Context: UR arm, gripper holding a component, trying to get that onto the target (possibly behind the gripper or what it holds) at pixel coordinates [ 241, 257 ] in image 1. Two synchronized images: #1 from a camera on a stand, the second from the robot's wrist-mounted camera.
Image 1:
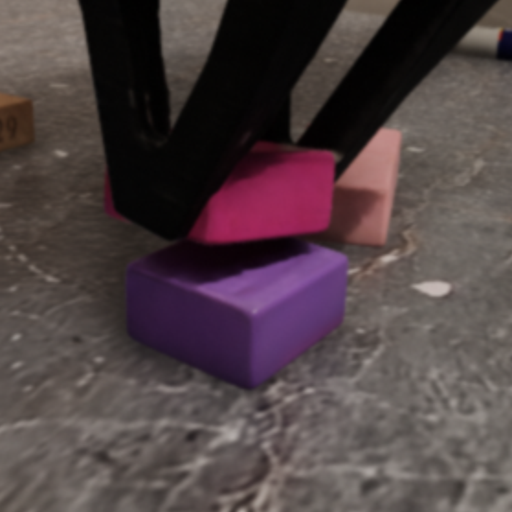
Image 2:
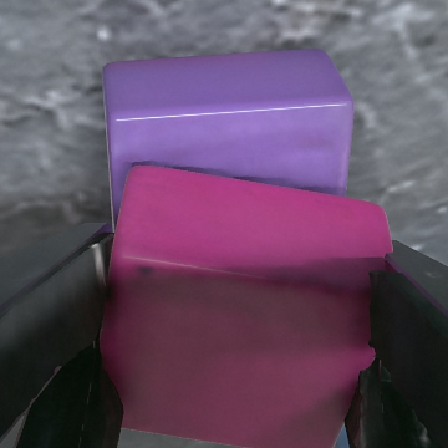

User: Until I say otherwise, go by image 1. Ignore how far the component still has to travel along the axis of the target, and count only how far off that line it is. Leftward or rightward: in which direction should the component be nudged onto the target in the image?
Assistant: Rightward

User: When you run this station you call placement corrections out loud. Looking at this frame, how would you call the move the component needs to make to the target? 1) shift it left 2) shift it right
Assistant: 2

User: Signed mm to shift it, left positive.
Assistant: -5 mm

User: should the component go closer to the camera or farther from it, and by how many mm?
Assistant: closer to the camera, 4 mm

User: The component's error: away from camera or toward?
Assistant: Away from the camera.

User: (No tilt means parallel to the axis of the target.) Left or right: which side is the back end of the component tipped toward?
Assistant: Right

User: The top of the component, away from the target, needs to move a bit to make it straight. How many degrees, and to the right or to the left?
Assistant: 3° to the left

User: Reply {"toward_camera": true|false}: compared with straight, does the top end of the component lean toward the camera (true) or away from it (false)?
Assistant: {"toward_camera": false}
